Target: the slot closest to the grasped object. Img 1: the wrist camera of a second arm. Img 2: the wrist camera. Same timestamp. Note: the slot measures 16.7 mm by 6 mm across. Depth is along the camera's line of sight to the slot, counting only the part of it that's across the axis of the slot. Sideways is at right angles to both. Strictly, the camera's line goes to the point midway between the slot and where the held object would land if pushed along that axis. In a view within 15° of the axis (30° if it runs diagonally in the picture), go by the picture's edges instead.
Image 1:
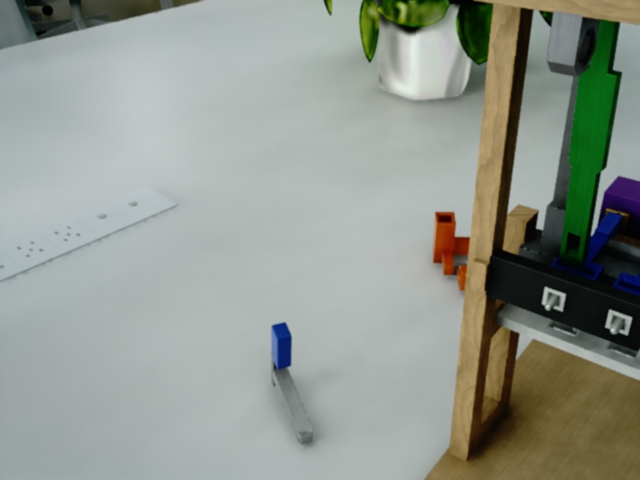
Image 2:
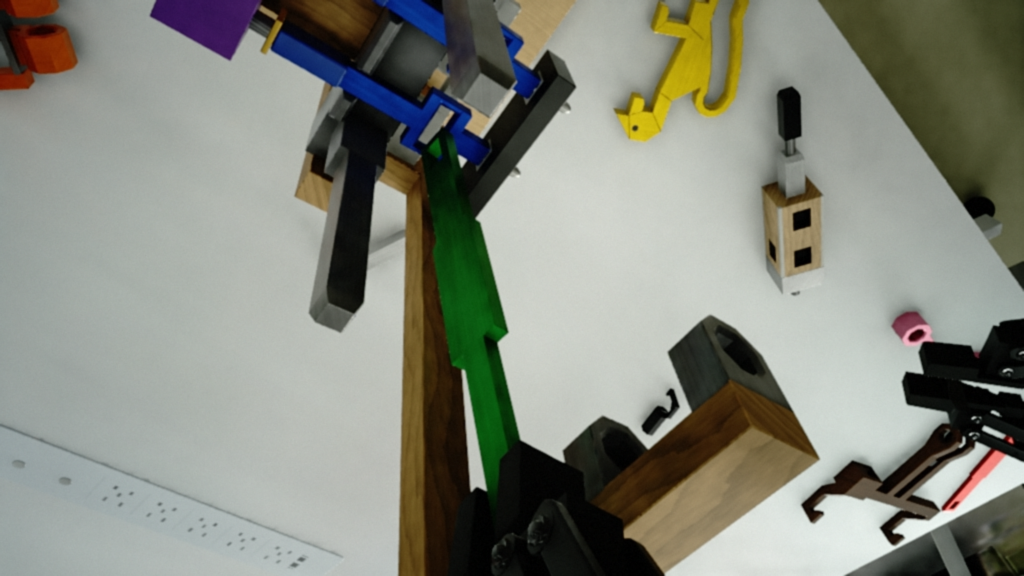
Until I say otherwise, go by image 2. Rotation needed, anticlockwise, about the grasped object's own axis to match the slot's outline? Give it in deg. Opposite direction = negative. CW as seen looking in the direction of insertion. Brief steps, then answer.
Across its leading end, its midline runs from (426, 148) to (445, 127)
Matched to the slot, that would run from (428, 149) to (443, 126)
So it's rolled about 7° clockwise
So: 7

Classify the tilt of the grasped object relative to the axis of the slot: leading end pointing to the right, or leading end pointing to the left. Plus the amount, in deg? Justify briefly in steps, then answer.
Leading end at (435, 137)
50 mm back along its center line: (453, 222)
If it were straight, that would be at (439, 214)
The difference has a component of 13.5 px to the right
At about 3.45 px/mm, that's 13.5 / 3.45 = 3.9 mm
Its tail end leans asin(3.9 / 50) = 4° that way, so its leading end points to the left
So: Left, 4°

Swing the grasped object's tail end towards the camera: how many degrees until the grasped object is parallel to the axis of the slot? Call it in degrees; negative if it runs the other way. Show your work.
Leading end at (435, 137)
50 mm back along its center line: (453, 222)
If it were straight, that would be at (439, 214)
The difference has a component of 8.8 px further from the camera
At about 2.92 px/mm, that's 8.8 / 2.92 = 3.0 mm
Its tail end leans asin(3.0 / 50) = 3° that way, so its leading end points nearer to the camera
So: 3

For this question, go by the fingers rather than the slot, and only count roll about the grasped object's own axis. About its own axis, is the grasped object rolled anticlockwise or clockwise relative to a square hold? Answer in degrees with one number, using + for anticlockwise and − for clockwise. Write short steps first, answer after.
Across its leading end, its midline runs from (426, 148) to (445, 127)
Square in the fingers, that would run from (427, 148) to (443, 126)
So it's rolled about 7° clockwise
So: -7

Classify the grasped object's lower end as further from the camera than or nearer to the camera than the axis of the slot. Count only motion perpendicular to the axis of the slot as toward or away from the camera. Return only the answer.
Further
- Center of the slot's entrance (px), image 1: (576, 266)
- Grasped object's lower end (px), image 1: (572, 264)
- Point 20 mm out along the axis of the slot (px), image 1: (583, 231)
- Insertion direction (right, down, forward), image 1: [0.02, 0.85, 0.53]
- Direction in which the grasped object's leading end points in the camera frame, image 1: [0.09, 0.80, 0.59]
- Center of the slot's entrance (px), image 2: (436, 130)
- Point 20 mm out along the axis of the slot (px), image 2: (437, 157)
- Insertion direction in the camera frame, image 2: [-0.11, -0.61, 0.78]
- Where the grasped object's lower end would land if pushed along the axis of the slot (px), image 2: (435, 136)
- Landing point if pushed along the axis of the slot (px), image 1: (571, 266)

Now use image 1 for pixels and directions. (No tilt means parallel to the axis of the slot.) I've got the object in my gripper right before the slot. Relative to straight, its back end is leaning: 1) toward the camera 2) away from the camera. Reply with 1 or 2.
1

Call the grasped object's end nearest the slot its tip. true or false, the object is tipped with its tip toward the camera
false
